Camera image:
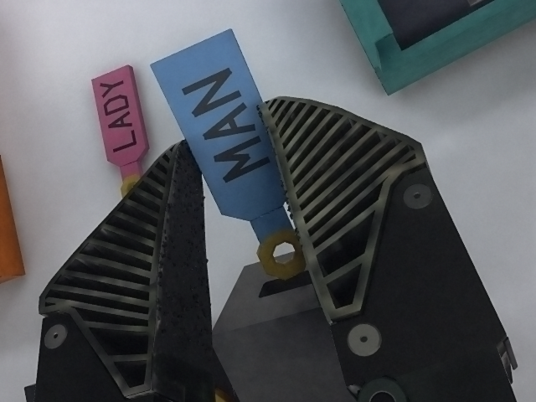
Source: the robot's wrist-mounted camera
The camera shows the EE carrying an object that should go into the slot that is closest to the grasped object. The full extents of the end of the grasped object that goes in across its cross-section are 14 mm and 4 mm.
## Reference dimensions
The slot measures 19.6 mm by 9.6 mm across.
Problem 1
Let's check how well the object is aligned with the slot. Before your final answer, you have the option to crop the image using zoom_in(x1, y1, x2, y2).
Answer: zoom_in(160, 80, 410, 330)
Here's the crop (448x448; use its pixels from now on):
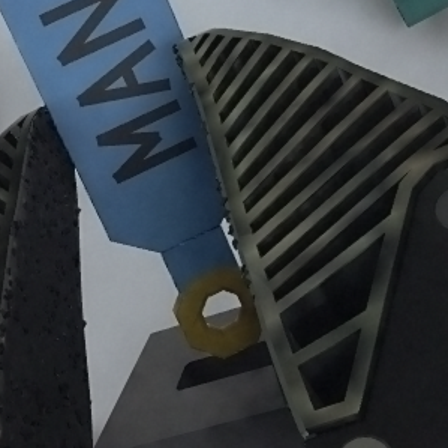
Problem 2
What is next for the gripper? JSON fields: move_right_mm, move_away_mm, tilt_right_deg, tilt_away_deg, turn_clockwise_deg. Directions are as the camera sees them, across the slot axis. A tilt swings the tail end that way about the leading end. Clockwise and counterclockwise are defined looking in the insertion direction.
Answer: {"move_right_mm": -1.7, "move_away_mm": 5.9, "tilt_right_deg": 1, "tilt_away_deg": 1, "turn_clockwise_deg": 23}
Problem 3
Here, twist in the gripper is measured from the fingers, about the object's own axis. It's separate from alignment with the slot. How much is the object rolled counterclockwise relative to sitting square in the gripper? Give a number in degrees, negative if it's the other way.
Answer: 16
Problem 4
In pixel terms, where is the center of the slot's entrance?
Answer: x=233, y=362
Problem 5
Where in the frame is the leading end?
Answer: x=239, y=347
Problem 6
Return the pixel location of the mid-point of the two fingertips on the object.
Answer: x=114, y=71
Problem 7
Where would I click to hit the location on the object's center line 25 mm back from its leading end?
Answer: x=175, y=206
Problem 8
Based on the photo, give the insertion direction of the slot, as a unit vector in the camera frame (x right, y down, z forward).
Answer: [0.38, 0.89, 0.26]
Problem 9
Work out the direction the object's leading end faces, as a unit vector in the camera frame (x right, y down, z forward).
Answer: [0.39, 0.88, 0.28]
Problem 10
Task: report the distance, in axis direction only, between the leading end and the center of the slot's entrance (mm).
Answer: 5
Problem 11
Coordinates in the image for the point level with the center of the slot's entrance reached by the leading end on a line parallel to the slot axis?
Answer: x=249, y=371
